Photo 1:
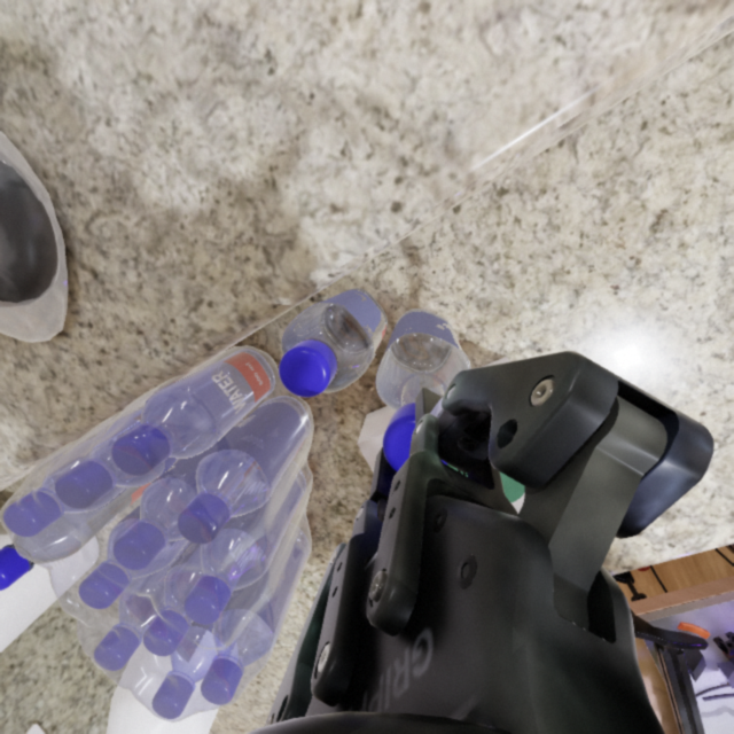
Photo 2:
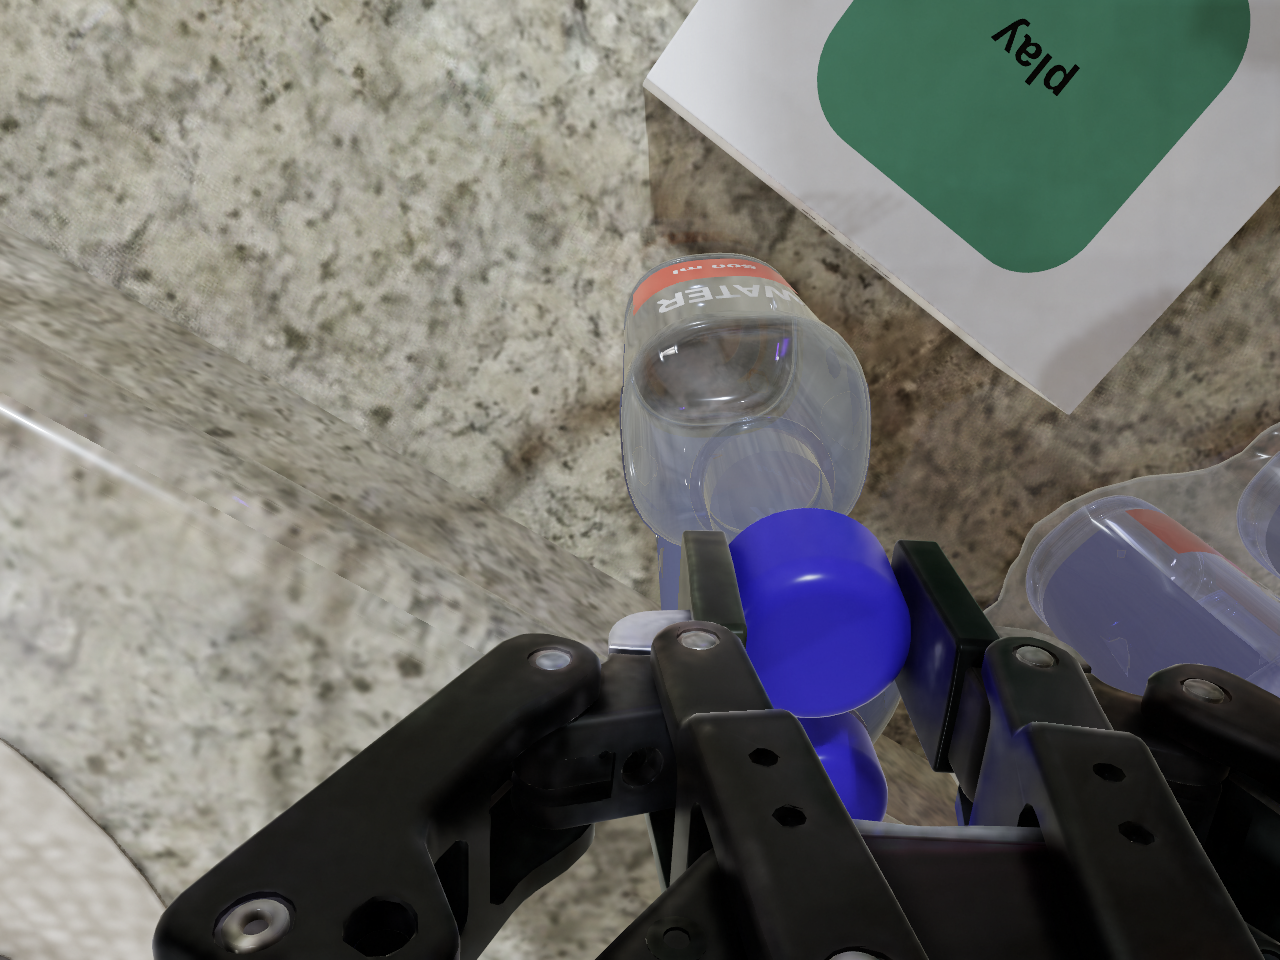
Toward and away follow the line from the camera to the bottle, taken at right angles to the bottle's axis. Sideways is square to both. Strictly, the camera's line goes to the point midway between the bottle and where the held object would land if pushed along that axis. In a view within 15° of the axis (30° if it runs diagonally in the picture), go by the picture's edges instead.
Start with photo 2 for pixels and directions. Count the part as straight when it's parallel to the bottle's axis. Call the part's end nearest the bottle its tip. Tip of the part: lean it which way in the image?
Left
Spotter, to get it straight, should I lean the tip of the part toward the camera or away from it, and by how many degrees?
Away from the camera, 6°
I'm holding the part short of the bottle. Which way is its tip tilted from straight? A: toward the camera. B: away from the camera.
A
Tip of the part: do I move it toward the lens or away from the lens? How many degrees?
Away from the lens, 6°
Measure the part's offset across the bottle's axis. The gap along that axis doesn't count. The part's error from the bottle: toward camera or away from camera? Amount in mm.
Away from camera, 1.9 mm.
